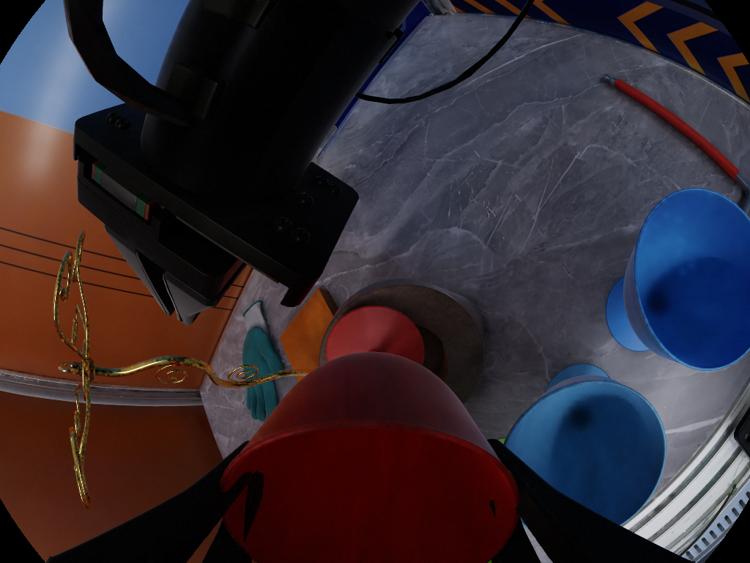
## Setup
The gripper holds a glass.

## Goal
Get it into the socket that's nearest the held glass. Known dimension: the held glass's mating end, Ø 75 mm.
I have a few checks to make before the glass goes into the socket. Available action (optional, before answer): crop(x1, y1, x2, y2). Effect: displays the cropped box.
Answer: crop(170, 153, 580, 563)
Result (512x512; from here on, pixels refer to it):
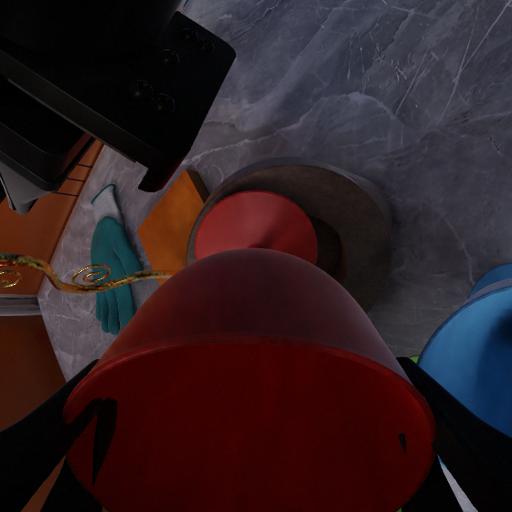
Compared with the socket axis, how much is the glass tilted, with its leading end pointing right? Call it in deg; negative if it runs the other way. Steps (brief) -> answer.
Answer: Leading end at (256, 250)
50 mm back along its center line: (254, 283)
If it were straight, that would be at (255, 291)
The difference has a component of 0.7 px right
At about 2.06 px/mm, that's 0.7 / 2.06 = 0.3 mm
Its back end leans asin(0.3 / 50) = 0° that way
Final answer: 0
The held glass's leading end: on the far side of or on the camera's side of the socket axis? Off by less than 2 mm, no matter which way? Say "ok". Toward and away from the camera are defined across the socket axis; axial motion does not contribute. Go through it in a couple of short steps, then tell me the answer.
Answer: Leading end at (256, 250), socket at (290, 268)
Gap along the axis ≈ 14.8 mm
Pushed straight in, it lands at (256, 241)
Its miss has a component of 29.8 px towards the camera
Scale that way ≈ 1.37 px/mm
Offset = 29.8 / 1.37 = 21.8 mm
Final answer: camera's side
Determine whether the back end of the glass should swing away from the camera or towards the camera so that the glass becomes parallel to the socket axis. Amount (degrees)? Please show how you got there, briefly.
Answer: Leading end at (256, 250)
50 mm back along its center line: (254, 283)
If it were straight, that would be at (255, 291)
The difference has a component of 8.0 px towards the camera
At about 1.77 px/mm, that's 8.0 / 1.77 = 4.5 mm
Its back end leans asin(4.5 / 50) = 5° that way, so its leading end points away from the camera
Final answer: away, 5°
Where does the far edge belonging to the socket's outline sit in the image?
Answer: (293, 316)
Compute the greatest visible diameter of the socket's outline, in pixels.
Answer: 116 px
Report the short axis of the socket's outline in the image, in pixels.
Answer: 102 px
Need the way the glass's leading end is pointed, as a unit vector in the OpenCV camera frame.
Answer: [0.01, -0.08, 1.00]
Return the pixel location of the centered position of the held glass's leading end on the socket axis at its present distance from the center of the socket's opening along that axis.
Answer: (292, 278)
